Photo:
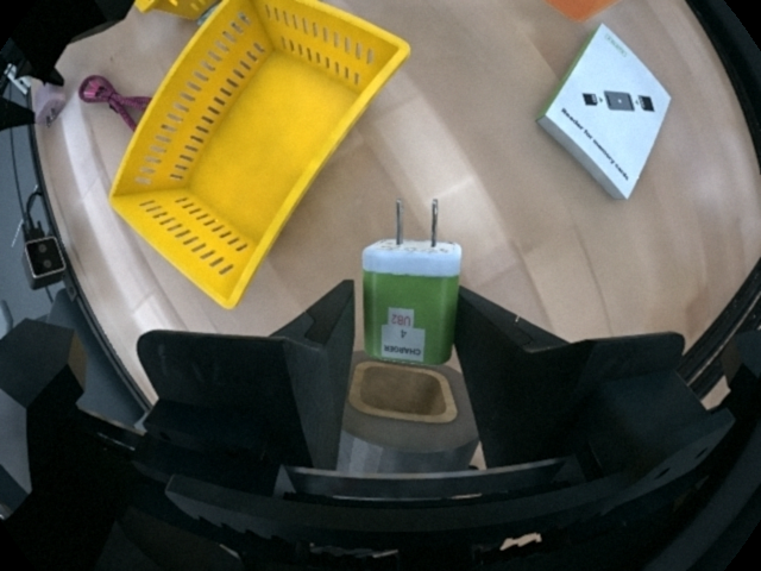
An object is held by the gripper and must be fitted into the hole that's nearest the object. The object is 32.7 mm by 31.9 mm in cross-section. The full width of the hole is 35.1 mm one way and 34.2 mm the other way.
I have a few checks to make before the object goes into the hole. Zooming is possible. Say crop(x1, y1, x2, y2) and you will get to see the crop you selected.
crop(220, 130, 570, 480)
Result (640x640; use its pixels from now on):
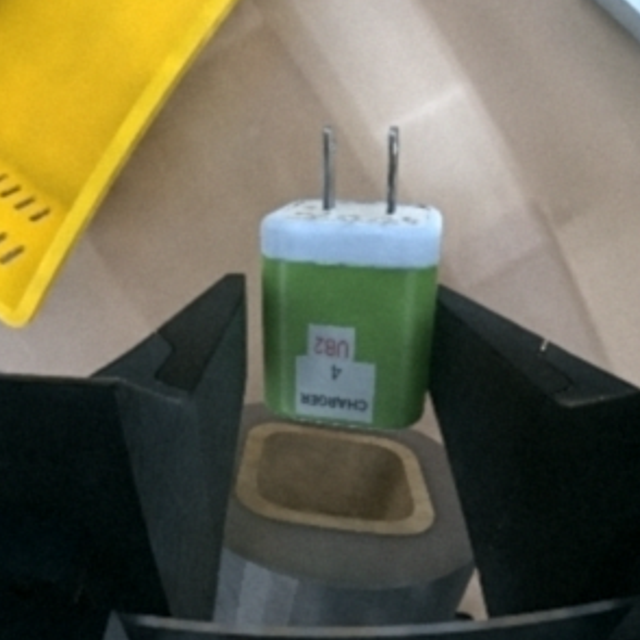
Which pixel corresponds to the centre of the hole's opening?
[335, 472]
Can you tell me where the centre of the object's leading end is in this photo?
[350, 393]
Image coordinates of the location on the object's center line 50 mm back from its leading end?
[358, 156]
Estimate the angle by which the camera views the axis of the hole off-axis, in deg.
59 deg
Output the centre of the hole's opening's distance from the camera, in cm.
13.2 cm
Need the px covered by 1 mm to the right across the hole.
4.3
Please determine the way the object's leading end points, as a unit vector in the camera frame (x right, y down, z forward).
[0.00, 0.96, 0.28]
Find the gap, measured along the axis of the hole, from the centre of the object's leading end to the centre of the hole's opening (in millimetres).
20.6 mm
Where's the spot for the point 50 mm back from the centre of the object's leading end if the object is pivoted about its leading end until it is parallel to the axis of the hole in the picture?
[396, 160]
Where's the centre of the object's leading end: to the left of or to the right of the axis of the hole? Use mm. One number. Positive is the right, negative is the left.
-0.7
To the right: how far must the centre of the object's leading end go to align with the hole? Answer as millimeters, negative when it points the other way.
0.7
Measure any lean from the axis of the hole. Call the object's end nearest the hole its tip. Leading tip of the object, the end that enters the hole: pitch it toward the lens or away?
Toward the lens
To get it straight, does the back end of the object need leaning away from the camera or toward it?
Away from the camera
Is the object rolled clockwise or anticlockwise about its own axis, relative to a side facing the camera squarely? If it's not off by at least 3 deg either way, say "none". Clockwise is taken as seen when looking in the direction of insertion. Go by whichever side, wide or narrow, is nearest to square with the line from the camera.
Clockwise
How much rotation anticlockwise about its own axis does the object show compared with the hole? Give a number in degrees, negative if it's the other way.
-13
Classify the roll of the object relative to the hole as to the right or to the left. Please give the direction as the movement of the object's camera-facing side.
Left
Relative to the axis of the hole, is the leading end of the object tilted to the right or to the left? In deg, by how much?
Right, 8 deg
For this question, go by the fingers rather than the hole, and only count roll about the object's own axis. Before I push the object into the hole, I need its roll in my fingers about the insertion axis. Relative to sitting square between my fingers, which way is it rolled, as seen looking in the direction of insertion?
Clockwise
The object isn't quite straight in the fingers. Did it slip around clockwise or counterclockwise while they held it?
It slipped around clockwise, 14 degrees.
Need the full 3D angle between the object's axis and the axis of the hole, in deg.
10 deg
